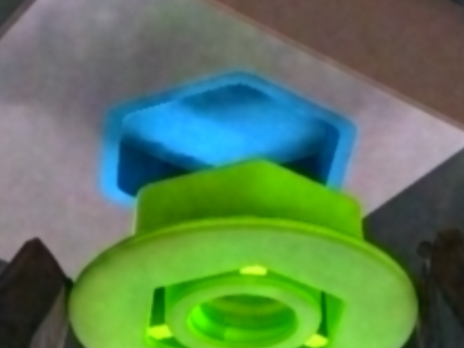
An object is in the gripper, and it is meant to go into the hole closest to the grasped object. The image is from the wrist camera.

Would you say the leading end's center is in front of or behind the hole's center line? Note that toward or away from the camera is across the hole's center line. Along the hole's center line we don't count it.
In front
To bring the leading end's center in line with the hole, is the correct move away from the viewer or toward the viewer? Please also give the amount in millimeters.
Away, 2.7 mm
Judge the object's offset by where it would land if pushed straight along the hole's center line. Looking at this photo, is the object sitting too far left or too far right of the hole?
It's sitting too far right.
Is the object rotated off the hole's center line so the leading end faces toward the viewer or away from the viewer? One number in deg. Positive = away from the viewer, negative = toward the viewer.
-1
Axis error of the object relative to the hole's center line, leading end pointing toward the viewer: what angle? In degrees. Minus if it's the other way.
+1
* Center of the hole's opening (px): [225, 160]
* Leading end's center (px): [243, 228]
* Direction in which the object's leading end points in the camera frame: [0.00, -0.81, 0.59]
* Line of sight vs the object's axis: 57 deg
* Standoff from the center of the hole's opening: 11.4 mm
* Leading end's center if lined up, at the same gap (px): [226, 241]
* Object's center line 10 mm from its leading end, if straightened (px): [244, 306]
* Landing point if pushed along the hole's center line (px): [242, 146]
